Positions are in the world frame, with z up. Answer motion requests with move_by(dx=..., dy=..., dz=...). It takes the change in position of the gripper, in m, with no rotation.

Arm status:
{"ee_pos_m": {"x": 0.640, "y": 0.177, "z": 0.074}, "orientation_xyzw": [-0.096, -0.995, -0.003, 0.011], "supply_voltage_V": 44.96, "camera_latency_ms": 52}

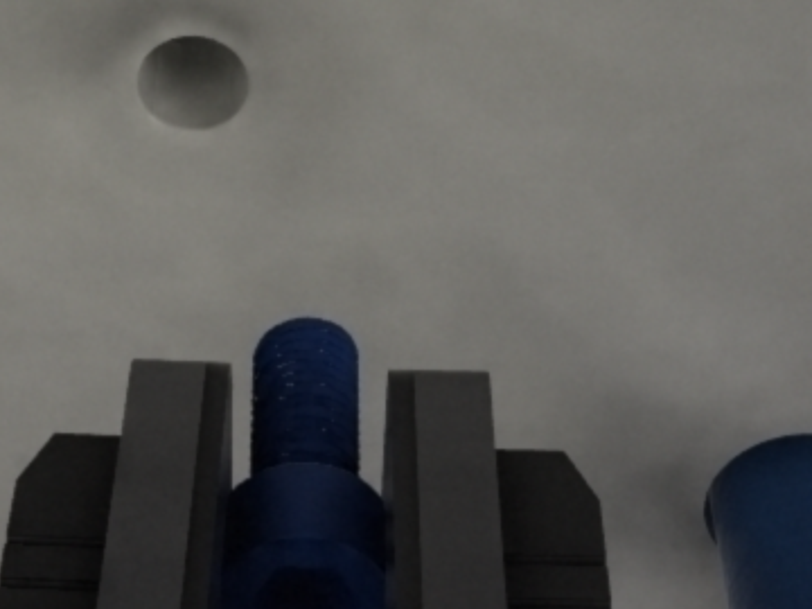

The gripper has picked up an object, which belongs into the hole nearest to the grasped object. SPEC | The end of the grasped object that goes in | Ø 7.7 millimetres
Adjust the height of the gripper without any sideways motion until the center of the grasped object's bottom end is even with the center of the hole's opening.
move_by(dx=0.000, dy=0.000, dz=-0.033)
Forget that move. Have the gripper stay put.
move_by(dx=0.000, dy=0.000, dz=0.000)
